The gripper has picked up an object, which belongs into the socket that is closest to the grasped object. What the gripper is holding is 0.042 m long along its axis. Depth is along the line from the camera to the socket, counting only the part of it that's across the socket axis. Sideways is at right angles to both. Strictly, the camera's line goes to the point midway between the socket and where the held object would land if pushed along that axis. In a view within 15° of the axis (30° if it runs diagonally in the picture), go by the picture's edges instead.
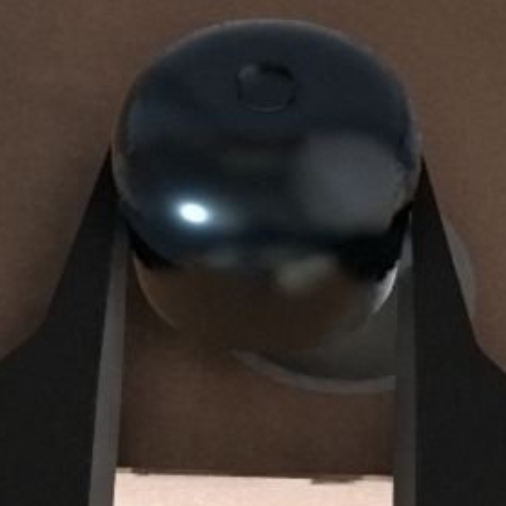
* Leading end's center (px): [266, 249]
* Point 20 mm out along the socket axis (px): [367, 219]
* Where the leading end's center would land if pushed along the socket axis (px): [259, 270]
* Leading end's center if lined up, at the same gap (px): [348, 256]
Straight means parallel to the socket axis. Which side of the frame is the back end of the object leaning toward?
Left
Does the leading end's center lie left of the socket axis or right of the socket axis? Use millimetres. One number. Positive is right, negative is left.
-11.1
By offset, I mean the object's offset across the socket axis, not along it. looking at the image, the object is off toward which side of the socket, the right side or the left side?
the left side
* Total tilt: 8.1°
